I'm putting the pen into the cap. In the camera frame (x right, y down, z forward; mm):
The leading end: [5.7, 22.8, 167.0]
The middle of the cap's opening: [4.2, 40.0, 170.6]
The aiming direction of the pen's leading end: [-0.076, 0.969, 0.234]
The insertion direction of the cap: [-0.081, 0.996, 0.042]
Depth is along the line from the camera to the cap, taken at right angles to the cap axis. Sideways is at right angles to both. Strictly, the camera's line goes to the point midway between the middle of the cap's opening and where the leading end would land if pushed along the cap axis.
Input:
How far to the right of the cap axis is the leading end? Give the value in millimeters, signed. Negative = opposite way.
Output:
0.3

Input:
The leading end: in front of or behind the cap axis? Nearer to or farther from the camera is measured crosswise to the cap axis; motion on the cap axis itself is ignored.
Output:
in front

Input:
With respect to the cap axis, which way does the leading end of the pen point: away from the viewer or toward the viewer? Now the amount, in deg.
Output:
away, 11°
